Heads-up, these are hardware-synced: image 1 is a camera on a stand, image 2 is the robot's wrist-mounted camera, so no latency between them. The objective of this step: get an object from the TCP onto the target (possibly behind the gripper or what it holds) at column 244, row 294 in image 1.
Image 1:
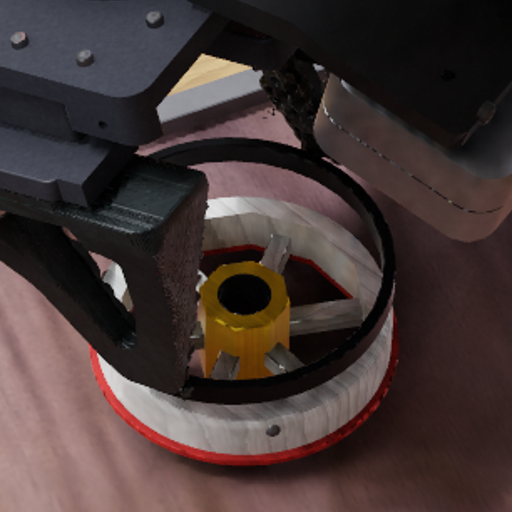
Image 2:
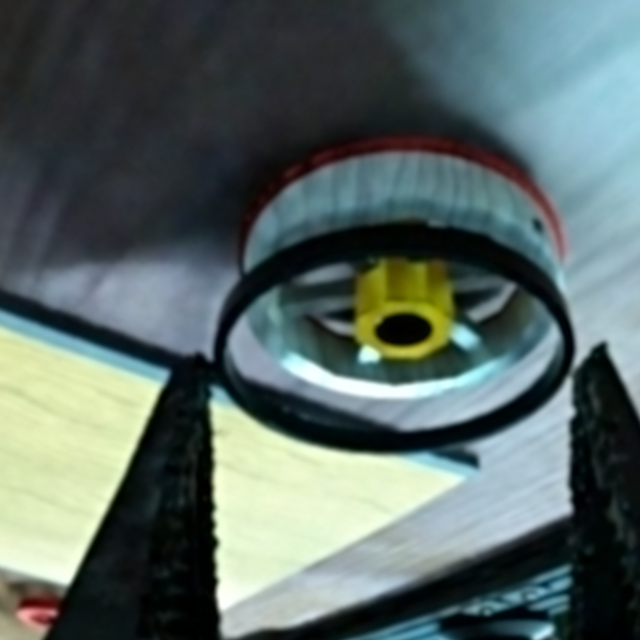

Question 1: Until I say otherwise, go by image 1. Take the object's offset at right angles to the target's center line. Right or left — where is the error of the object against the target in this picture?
Left
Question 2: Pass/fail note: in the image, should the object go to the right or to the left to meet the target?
To the right
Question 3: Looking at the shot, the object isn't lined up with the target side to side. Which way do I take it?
Right
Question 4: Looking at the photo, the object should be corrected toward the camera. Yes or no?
Yes
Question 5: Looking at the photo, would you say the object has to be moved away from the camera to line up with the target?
No
